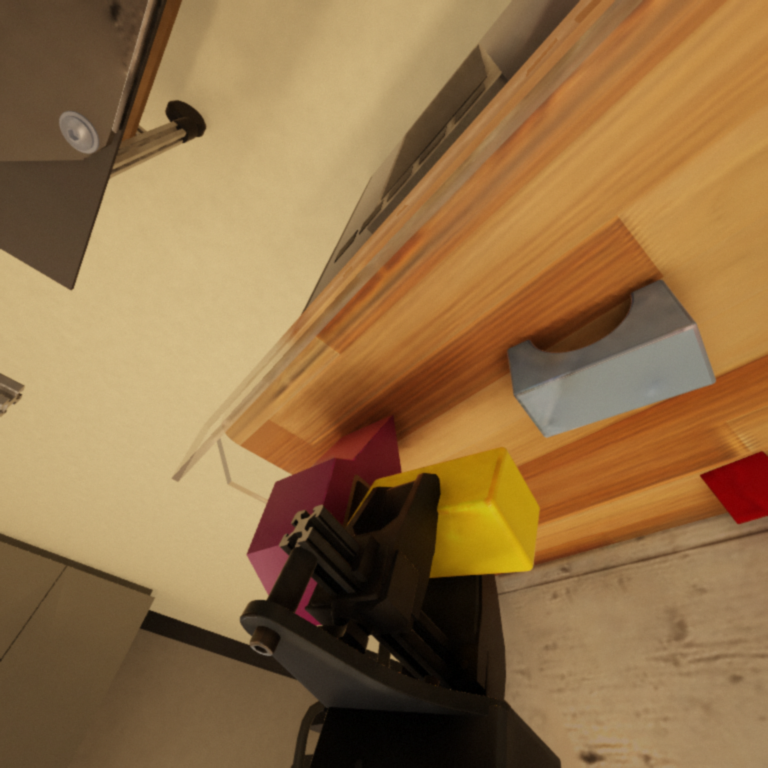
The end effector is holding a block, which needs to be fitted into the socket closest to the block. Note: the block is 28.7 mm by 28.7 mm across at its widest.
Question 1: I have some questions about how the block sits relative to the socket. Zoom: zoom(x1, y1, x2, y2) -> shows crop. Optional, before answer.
zoom(260, 380, 580, 700)
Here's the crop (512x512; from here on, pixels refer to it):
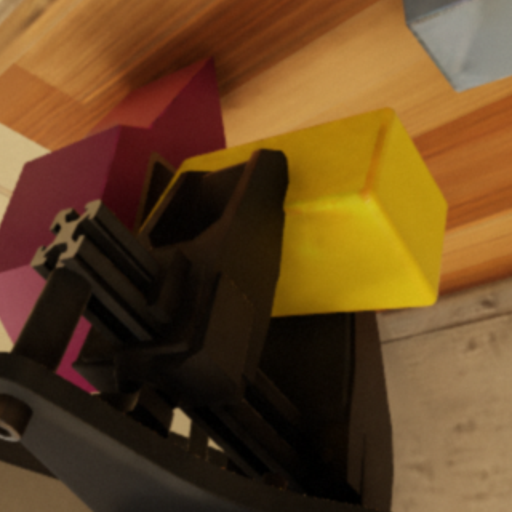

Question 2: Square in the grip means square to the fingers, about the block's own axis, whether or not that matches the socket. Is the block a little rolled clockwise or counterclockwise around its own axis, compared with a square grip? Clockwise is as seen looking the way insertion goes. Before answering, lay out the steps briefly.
Across its leading end, its midline runs from (159, 194) to (217, 278)
Square in the fingers, that would run from (156, 200) to (220, 272)
So it's rolled about 8° clockwise
=> clockwise

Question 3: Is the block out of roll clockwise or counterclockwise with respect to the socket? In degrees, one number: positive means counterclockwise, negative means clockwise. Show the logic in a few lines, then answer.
Across its leading end, its midline runs from (159, 194) to (217, 278)
Matched to the socket, that would run from (152, 209) to (222, 263)
So it's rolled about 18° clockwise
=> -18

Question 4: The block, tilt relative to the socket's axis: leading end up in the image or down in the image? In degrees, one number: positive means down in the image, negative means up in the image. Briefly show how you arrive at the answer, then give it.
Leading end at (189, 237)
50 mm back along its center line: (368, 206)
If it were straight, that would be at (368, 188)
The difference has a component of 17.4 px down in the image
At about 4.97 px/mm, that's 17.4 / 4.97 = 3.5 mm
Its back end leans asin(3.5 / 50) = 4° that way, so its leading end points up in the image
=> -4

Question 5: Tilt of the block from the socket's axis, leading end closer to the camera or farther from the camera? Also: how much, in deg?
farther, 3°

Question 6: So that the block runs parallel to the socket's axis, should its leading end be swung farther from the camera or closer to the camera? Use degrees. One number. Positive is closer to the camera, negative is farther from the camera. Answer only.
3
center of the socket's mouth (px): (182, 239)
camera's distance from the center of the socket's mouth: 17.6 cm
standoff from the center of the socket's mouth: 2.3 mm
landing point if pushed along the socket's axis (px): (182, 239)
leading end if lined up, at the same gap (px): (189, 238)
